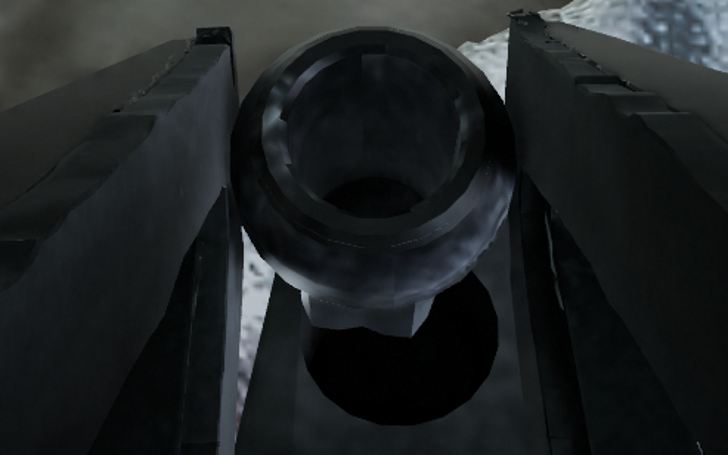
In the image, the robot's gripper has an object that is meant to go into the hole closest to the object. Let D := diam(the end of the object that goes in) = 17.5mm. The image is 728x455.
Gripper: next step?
Swing the object's upper end 10 degrees to the far side, pivoting on its lower end. Move the object 3 mm right and 5 mm to the near side. Then slide it straight in.
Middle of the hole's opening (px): (399, 330)
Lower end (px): (372, 252)
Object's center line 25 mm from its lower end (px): (373, 146)
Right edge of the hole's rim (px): (499, 331)
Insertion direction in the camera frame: [-0.04, 0.57, 0.82]
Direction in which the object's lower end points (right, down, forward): [-0.05, 0.42, 0.91]
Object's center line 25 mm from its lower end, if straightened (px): (371, 95)
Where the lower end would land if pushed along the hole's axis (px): (372, 284)
